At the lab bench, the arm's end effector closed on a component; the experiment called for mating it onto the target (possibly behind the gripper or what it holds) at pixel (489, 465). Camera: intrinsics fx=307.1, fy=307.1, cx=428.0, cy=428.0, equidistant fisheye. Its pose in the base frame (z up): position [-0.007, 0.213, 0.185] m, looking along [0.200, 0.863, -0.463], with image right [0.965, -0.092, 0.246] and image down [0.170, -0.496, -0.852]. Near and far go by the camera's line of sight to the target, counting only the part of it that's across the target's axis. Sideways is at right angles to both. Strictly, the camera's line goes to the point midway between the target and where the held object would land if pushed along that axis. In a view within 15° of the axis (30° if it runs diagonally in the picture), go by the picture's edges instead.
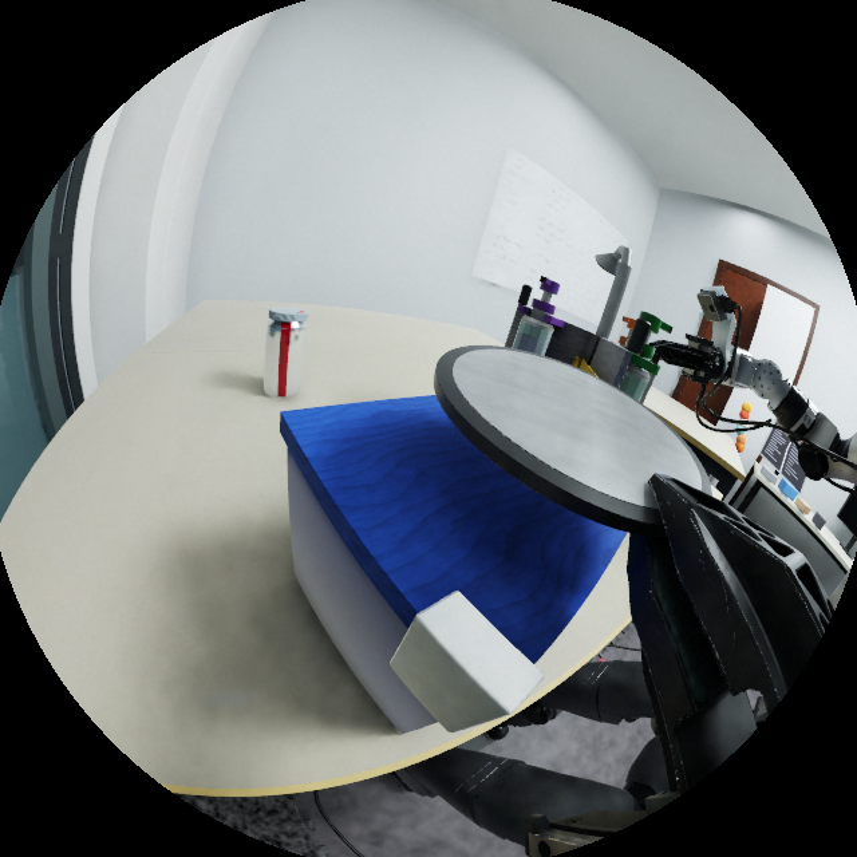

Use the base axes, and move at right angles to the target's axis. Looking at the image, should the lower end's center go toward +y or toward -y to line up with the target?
+y

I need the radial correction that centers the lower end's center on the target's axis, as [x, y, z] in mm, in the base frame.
[-18.7, 15.4, 0.0]

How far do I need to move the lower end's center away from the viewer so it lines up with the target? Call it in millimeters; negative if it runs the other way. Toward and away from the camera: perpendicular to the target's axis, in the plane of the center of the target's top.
+2

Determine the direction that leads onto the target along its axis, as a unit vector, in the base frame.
[0.00, 0.00, -1.00]

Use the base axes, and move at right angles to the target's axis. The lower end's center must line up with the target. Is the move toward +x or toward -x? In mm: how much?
-x, 19 mm

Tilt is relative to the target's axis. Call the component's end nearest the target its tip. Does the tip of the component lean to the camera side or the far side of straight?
It leans to the far side, by 5°.
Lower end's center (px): (583, 417)
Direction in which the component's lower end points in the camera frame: [-0.21, 0.82, 0.53]
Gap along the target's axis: 34 mm
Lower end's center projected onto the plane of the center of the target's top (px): (542, 494)
